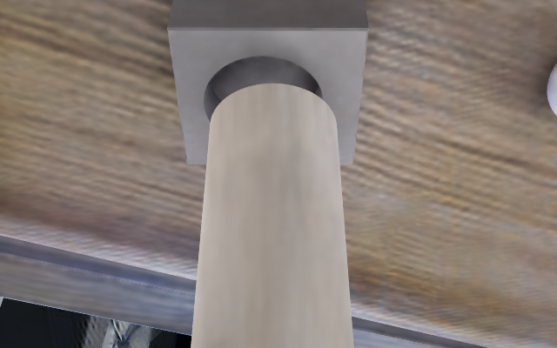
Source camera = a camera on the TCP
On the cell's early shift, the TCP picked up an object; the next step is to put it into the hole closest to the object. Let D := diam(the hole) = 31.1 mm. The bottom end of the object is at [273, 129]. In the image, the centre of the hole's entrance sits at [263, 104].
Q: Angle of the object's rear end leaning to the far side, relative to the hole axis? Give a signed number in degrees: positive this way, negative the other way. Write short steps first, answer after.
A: If it were straight, the object would be seen about 42° from end-on
It's seen about 47° from end-on
Its rear end leans 47 - 42 = 5° to the far side, so its leading end points to the near side
Answer: 5
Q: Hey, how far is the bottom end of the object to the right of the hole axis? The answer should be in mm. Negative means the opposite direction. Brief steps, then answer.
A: Leading end at [273, 129], hole at [263, 104]
Gap along the axis ≈ 15.5 mm
Pushed straight in, it lands at [274, 88]
Its miss has a component of 10.1 px right
Scale that way ≈ 3.9 px/mm
Offset = 10.1 / 3.9 = 2.6 mm
Answer: 2.6
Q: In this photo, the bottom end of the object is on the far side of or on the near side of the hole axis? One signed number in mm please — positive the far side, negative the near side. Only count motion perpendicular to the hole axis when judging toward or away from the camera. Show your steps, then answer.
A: Leading end at [273, 129], hole at [263, 104]
Gap along the axis ≈ 15.5 mm
Pushed straight in, it lands at [274, 88]
Its miss has a component of 17.1 px to the near side
Scale that way ≈ 3.02 px/mm
Offset = 17.1 / 3.02 = 5.7 mm
Answer: -5.7
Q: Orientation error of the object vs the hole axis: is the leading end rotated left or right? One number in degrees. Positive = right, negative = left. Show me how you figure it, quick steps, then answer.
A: Leading end at [273, 129]
50 mm back along its center line: [271, 322]
If it were straight, that would be at [270, 311]
The difference has a component of 1.5 px right
At about 5.32 px/mm, that's 1.5 / 5.32 = 0.3 mm
Its rear end leans asin(0.3 / 50) = 0° that way
Answer: 0
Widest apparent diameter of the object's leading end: 126 px
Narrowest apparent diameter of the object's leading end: 86 px
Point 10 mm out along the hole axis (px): [262, 131]
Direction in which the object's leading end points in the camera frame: [0.00, -0.78, 0.63]
